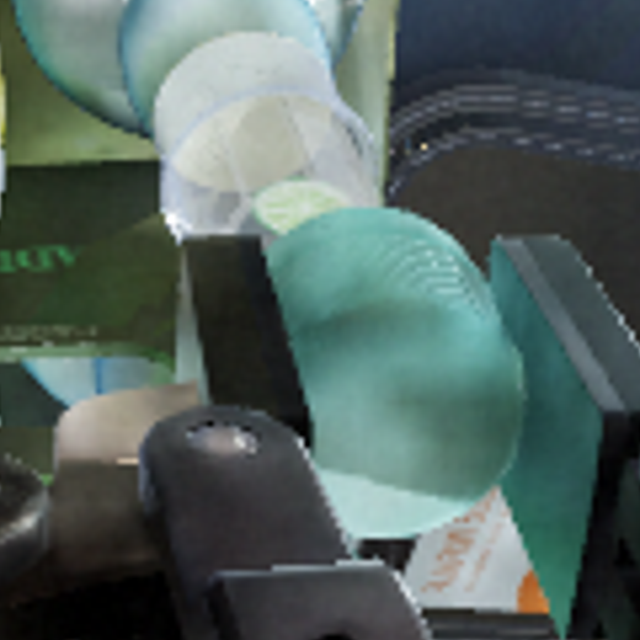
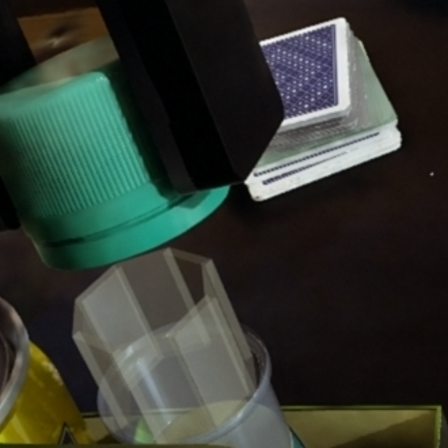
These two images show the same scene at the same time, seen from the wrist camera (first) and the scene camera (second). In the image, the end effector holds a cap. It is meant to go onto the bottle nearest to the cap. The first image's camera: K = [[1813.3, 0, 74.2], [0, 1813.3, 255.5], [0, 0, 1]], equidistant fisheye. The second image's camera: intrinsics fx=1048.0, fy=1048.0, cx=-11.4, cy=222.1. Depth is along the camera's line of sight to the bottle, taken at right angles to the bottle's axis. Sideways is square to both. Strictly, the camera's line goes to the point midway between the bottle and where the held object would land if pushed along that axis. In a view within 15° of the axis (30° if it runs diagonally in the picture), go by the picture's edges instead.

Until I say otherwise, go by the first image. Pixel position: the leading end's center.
(357, 322)
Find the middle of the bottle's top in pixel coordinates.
(299, 262)
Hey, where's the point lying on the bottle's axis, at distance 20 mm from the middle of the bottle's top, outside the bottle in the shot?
(343, 383)
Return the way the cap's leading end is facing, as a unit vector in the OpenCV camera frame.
[-0.02, -0.40, 0.91]
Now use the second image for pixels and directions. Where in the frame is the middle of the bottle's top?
(142, 298)
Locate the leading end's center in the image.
(134, 219)
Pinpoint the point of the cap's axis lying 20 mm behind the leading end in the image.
(70, 73)
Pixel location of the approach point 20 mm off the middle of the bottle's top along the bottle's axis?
(83, 174)
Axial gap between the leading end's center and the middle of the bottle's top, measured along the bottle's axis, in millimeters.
11.8 mm
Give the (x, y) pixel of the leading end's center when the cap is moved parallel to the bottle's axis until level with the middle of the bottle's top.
(166, 291)
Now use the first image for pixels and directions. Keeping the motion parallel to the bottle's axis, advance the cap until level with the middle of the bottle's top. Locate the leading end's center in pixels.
(330, 253)
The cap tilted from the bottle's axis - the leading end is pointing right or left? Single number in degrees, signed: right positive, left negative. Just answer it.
1
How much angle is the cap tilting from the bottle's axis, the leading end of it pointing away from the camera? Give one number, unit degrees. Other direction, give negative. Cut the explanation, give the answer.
13
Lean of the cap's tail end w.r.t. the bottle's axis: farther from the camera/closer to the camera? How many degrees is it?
closer, 13°
